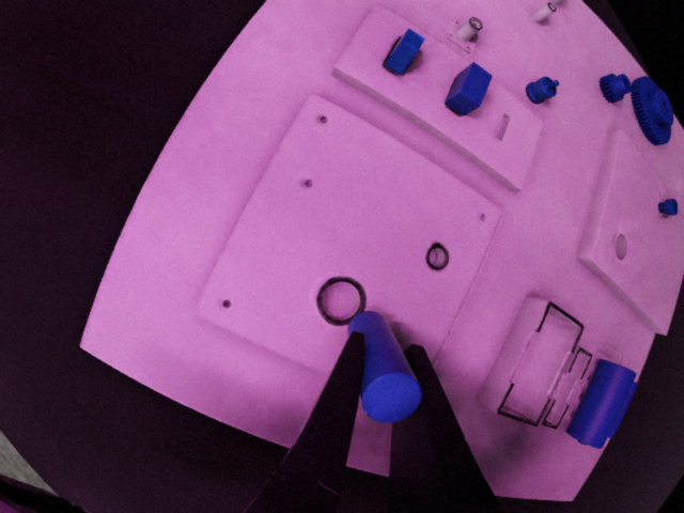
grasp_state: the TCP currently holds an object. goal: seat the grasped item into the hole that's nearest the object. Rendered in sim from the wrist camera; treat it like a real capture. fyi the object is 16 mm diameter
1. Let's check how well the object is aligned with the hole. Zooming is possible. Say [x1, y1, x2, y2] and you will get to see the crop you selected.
[310, 240, 480, 410]
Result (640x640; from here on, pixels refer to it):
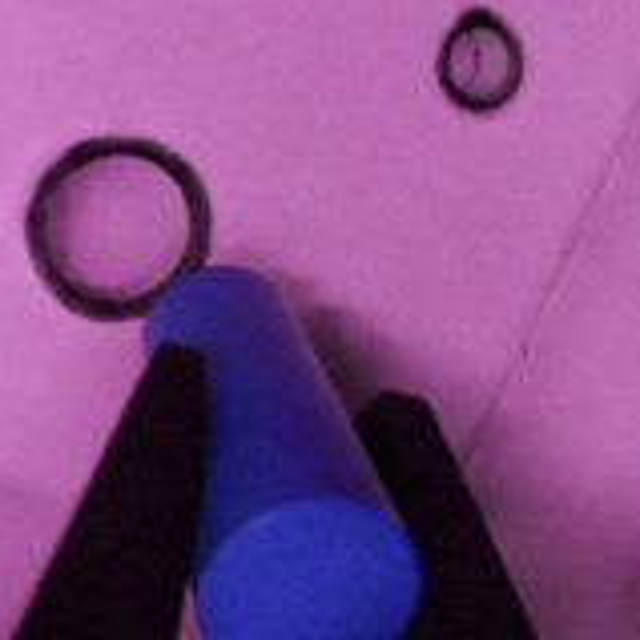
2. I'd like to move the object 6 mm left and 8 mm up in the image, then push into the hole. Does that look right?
No. Swing the object's tail end 8° right and 8° up in the image, pivoting on its leading end. Then make that move, and guide it straight in.
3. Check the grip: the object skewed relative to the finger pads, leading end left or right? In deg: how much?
0°
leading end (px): (218, 336)
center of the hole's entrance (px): (118, 228)
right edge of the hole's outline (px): (191, 226)
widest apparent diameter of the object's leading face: 156 px
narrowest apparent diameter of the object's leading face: 141 px
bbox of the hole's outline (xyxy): [45, 156, 190, 300]
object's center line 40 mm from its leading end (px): (288, 533)
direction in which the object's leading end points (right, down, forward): [-0.06, -0.18, 0.98]
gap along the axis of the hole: 20 mm
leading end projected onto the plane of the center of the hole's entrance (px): (170, 294)
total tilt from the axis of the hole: 11°
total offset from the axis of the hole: 10 mm
